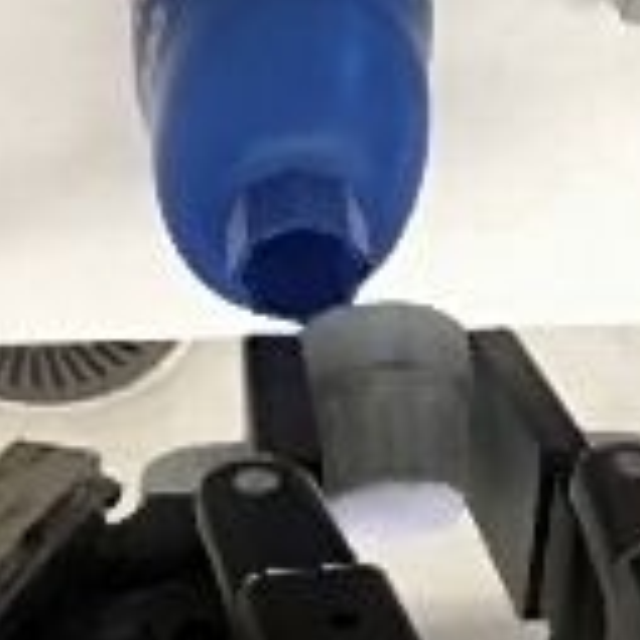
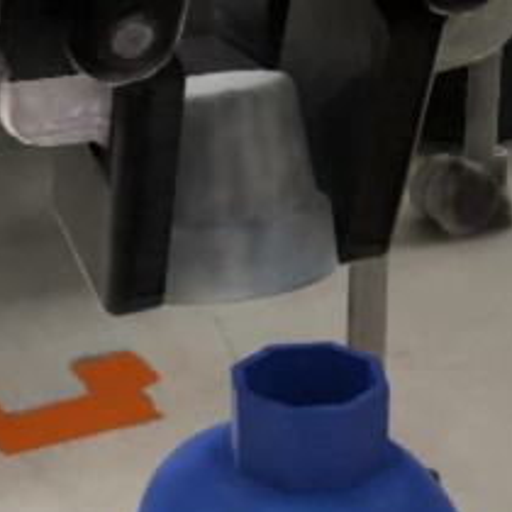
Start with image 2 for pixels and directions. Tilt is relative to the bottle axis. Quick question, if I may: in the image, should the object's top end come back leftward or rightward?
It should come back 7° rightward.
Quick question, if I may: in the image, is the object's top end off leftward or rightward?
It is off 7° leftward.
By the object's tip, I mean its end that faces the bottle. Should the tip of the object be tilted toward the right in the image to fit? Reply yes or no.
no
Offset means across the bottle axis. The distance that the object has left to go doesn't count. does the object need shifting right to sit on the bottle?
yes
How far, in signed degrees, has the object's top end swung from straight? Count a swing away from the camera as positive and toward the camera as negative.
+13°
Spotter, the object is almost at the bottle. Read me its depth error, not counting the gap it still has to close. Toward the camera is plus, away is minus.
+2.8 mm
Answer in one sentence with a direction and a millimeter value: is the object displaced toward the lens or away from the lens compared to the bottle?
It is displaced 2.8 mm toward the lens.
